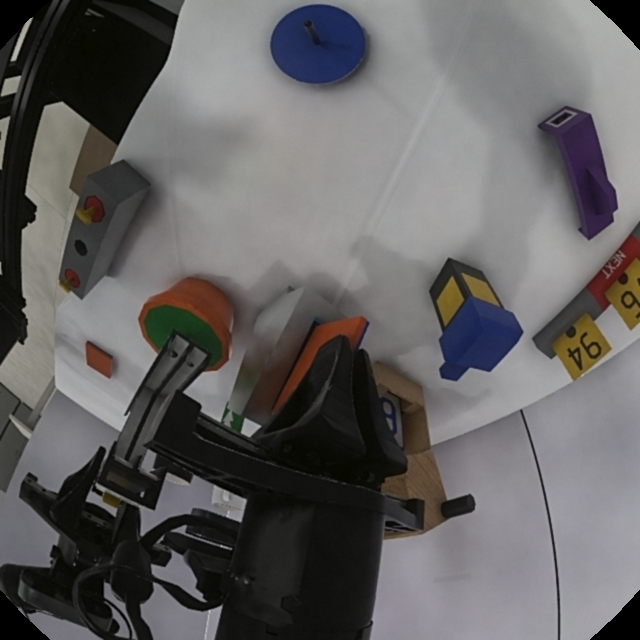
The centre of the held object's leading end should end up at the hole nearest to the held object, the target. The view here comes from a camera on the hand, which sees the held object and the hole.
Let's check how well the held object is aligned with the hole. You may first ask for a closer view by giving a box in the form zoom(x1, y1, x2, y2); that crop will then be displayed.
zoom(180, 270, 370, 460)
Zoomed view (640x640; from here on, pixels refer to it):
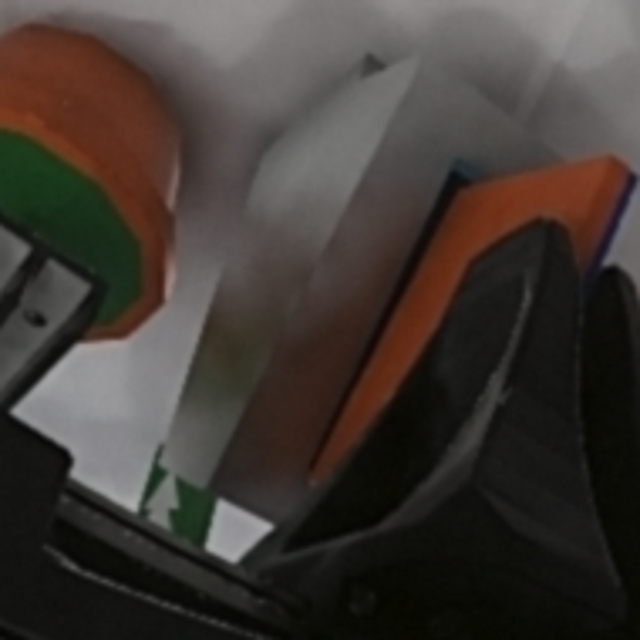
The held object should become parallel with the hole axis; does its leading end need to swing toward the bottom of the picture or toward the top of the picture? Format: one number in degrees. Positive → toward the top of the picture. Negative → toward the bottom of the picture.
1
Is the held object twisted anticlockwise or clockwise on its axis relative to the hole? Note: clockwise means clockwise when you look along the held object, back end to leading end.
Clockwise
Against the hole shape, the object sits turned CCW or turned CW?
CW
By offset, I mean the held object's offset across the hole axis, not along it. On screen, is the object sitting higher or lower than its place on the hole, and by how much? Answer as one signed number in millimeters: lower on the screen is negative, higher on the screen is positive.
-3 mm
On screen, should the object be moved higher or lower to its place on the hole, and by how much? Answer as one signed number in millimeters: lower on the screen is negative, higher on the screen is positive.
+3 mm
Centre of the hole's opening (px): (398, 323)
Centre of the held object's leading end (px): (400, 337)
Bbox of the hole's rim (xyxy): [307, 167, 481, 488]
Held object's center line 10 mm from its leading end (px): (425, 337)
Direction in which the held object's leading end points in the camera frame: [-0.55, 0.14, 0.83]
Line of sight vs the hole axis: 29 deg
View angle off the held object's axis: 29 deg
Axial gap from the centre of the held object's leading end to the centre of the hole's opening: 0 mm
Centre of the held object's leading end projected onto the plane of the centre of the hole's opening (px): (399, 337)
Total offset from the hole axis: 3 mm
